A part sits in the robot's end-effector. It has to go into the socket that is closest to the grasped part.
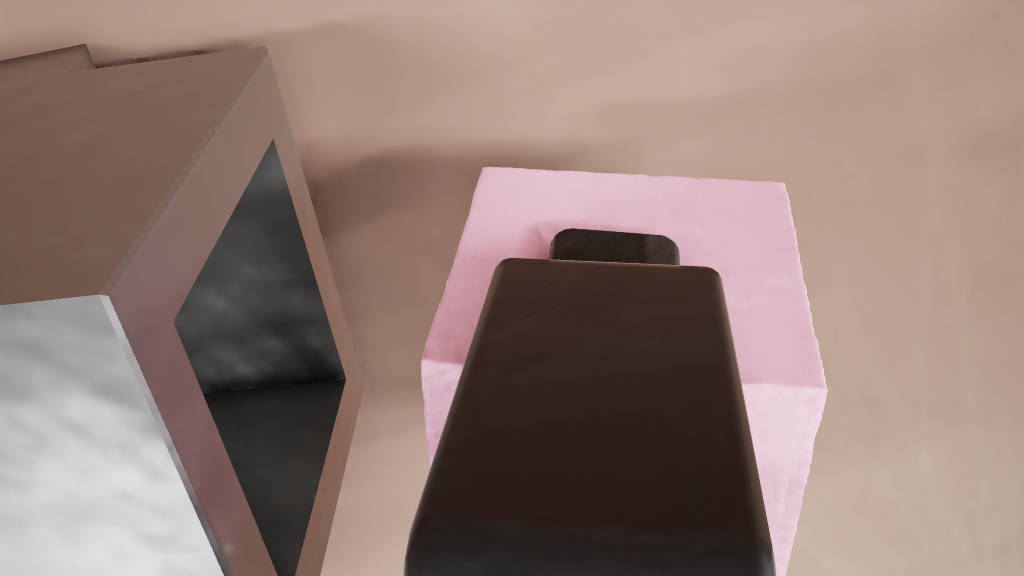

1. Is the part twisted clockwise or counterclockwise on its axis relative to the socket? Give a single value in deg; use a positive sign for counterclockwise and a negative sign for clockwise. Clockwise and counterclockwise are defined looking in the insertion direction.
+2

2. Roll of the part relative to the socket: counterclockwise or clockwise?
counterclockwise

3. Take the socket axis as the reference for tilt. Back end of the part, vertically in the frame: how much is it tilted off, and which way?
9°, down

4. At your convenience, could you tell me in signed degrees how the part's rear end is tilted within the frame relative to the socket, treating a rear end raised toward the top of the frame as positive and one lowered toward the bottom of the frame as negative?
-9°

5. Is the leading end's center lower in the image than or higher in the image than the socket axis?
lower

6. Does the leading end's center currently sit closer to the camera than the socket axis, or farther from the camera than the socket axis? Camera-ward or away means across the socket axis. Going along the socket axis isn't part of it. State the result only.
farther

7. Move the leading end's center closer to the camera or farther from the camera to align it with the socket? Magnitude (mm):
closer, 9 mm

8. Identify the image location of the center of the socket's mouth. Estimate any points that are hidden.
(280, 357)

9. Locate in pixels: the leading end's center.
(459, 377)

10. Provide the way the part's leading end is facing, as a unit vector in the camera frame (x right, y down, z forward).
[-0.99, -0.05, 0.11]

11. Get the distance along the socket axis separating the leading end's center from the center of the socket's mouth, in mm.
32 mm

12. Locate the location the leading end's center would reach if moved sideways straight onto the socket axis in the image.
(448, 340)

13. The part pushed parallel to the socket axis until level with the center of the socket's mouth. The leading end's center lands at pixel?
(299, 393)
